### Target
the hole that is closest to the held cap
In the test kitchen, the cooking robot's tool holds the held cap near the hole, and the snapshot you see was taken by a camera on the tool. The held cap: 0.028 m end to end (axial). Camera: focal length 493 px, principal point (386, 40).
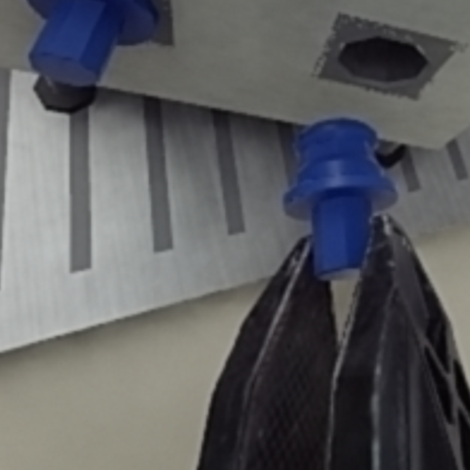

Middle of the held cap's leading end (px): (336, 133)
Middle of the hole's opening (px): (382, 64)
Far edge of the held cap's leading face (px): (335, 148)
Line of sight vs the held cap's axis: 66.2 degrees
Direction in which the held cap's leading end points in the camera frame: [-0.13, -0.82, 0.55]
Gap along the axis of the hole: 14 mm
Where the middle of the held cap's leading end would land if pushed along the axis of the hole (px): (343, 76)
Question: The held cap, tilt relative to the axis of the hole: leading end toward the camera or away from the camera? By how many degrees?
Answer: Away, 2.0 degrees
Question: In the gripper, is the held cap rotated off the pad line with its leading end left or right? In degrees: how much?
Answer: Left, 0.1 degrees
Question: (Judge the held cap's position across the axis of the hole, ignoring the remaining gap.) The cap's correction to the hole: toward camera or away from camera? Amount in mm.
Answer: Toward camera, 8 mm.
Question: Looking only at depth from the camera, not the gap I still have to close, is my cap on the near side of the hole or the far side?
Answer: It's on the far side.
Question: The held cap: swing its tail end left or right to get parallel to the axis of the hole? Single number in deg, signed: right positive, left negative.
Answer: -11.2
